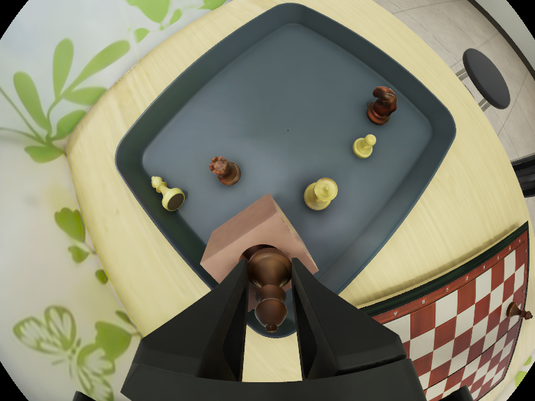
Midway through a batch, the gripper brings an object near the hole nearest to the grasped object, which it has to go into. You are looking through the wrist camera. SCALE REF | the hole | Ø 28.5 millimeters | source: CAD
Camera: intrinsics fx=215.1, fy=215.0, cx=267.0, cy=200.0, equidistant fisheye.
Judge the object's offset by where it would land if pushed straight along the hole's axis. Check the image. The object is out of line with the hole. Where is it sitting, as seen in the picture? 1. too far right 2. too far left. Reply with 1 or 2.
1
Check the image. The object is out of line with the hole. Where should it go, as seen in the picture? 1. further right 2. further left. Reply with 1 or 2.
2
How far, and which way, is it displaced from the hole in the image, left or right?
4.3 mm right
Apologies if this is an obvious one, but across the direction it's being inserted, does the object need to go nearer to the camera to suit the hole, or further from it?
further
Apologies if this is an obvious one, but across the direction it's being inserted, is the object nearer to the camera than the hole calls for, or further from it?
nearer
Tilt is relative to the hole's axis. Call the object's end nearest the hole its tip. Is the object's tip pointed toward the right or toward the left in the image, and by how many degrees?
Toward the right, 4°
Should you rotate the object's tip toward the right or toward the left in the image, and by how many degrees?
Toward the left, 4°
